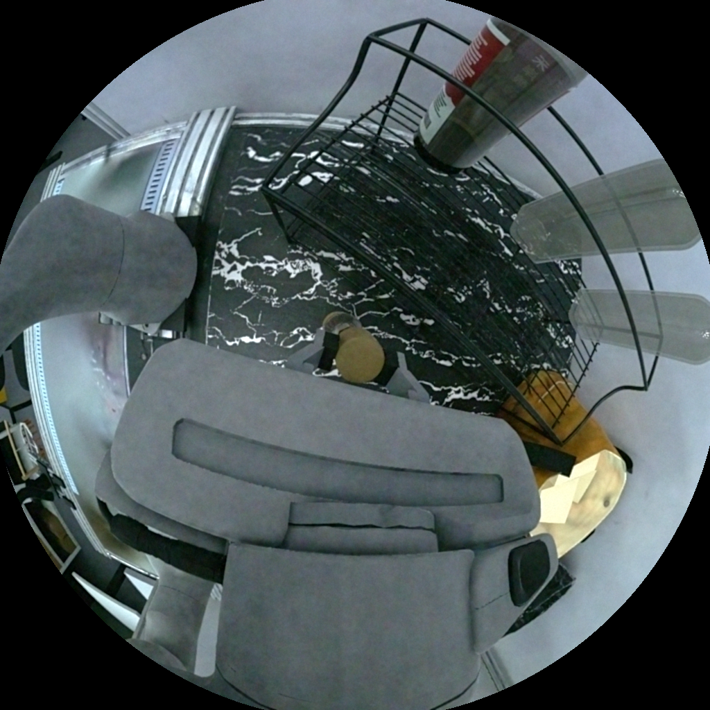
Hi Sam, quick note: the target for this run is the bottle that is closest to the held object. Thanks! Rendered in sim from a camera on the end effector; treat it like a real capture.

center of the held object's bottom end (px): [354, 348]
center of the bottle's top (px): [348, 340]
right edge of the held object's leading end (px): [376, 347]
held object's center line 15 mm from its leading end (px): [358, 355]
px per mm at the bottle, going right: 1.3
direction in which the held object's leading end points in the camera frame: [-0.13, -0.30, 0.95]
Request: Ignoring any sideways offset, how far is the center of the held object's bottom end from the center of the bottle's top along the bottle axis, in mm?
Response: Can't tell exactly from nearly end-on: about 23 to 44 mm. A side view would settle it.
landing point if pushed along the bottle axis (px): [350, 343]
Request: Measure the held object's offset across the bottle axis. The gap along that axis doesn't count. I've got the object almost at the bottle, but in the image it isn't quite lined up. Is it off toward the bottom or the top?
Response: bottom
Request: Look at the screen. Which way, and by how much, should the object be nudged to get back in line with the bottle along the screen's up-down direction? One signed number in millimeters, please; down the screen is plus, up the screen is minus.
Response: -2.3 mm
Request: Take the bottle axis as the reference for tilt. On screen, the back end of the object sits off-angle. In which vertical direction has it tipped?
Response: Down
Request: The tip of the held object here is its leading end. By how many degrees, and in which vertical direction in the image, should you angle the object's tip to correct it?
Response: 7.1° down
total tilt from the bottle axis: 7.1 degrees
